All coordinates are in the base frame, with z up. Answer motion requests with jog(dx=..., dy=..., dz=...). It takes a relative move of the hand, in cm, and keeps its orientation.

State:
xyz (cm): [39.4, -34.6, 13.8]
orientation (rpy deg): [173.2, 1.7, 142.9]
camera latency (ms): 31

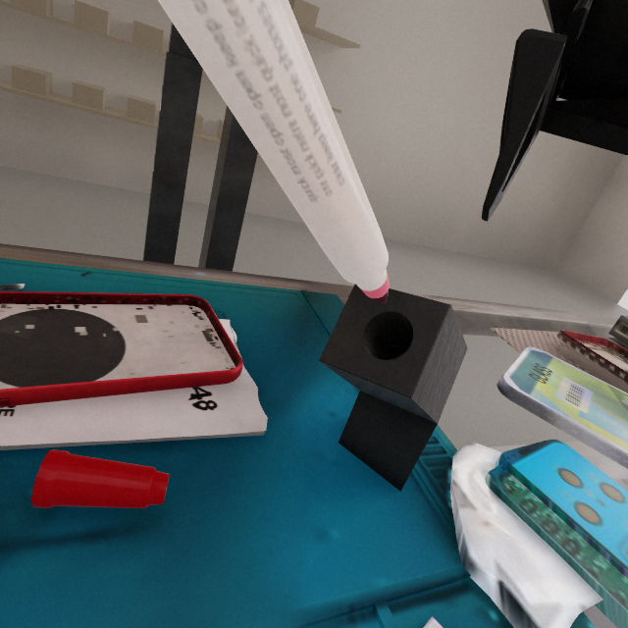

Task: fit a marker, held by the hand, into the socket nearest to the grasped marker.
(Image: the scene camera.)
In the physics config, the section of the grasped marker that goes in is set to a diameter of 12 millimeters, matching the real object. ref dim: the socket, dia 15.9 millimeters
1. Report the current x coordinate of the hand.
39.4

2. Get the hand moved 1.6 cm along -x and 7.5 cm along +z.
jog(dx=-1.6, dy=0.0, dz=7.5)

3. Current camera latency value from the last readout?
31 ms
